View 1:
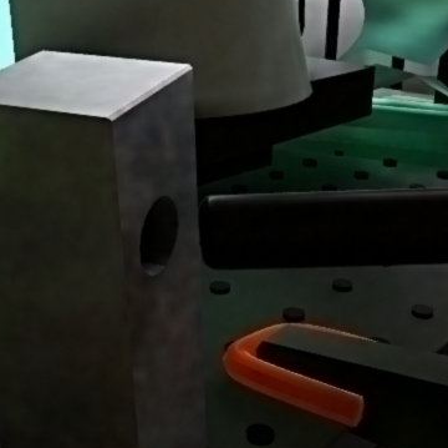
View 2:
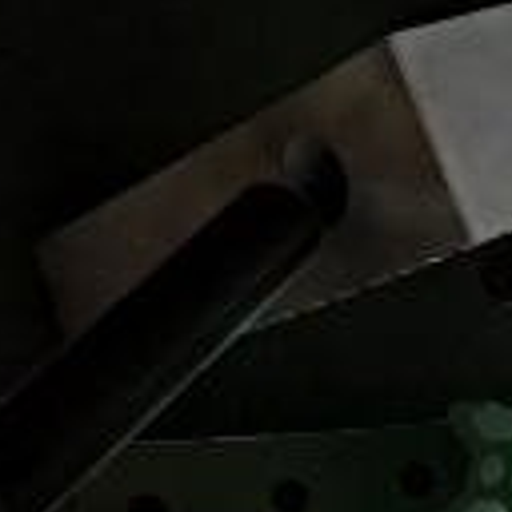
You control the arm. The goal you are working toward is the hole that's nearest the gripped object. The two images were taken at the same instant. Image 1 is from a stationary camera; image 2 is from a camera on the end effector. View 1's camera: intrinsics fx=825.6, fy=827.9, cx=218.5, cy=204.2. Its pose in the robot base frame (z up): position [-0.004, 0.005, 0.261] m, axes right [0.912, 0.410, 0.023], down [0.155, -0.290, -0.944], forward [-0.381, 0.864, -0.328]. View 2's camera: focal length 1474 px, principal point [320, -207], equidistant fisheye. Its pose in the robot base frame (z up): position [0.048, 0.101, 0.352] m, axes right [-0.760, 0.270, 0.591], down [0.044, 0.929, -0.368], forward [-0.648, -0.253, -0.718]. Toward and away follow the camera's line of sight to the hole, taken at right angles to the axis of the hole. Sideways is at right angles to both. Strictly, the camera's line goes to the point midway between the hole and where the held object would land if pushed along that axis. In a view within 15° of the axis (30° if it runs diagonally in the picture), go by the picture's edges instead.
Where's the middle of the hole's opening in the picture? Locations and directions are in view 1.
[159, 235]

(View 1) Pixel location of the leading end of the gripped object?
[199, 233]

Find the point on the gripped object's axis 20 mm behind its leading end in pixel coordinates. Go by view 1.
[341, 228]

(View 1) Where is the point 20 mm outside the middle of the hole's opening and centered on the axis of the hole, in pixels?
[294, 259]

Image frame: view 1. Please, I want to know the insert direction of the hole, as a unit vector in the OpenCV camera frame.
[-0.92, -0.15, 0.36]

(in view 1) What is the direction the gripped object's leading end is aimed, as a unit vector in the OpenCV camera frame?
[-1.00, 0.04, 0.05]

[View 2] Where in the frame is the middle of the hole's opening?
[314, 182]

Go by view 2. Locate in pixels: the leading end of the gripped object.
[288, 214]

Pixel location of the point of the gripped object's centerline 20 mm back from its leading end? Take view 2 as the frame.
[177, 319]

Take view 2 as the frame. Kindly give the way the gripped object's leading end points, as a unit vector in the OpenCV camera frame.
[0.56, -0.36, 0.75]

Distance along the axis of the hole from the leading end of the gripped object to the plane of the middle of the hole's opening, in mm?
5 mm

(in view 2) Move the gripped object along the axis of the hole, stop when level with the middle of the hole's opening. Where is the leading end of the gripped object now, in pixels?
[323, 203]

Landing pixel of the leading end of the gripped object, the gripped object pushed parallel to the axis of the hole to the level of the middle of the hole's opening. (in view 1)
[167, 227]

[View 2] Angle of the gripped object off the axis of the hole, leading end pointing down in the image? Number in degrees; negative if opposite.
-21

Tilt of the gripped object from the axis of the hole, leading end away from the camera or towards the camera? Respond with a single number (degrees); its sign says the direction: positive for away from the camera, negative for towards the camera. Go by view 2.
+4

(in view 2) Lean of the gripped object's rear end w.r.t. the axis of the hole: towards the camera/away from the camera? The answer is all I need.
Towards
